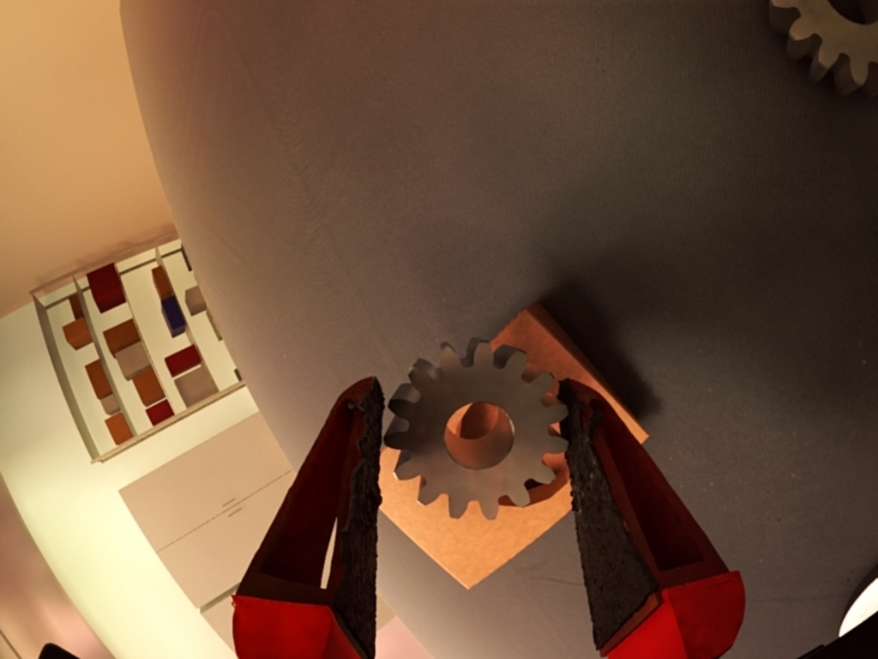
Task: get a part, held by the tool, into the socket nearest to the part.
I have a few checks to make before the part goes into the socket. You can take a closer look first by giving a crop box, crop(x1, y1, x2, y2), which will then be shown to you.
crop(270, 220, 620, 570)
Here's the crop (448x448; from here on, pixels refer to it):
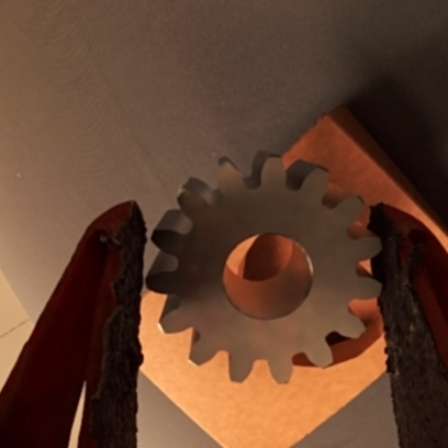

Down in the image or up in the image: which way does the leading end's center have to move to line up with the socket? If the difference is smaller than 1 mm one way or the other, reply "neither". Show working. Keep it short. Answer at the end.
Leading end at (257, 247), socket at (316, 293)
Gap along the axis ≈ 21.7 mm
Pushed straight in, it lands at (266, 230)
Its miss has a component of 61.7 px up in the image
Scale that way ≈ 3.73 px/mm
Offset = 61.7 / 3.73 = 16.5 mm
=> down
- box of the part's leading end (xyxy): [161, 150, 351, 336]
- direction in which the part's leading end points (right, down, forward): [0.01, -0.01, 1.00]
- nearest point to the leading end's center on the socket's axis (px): (315, 320)
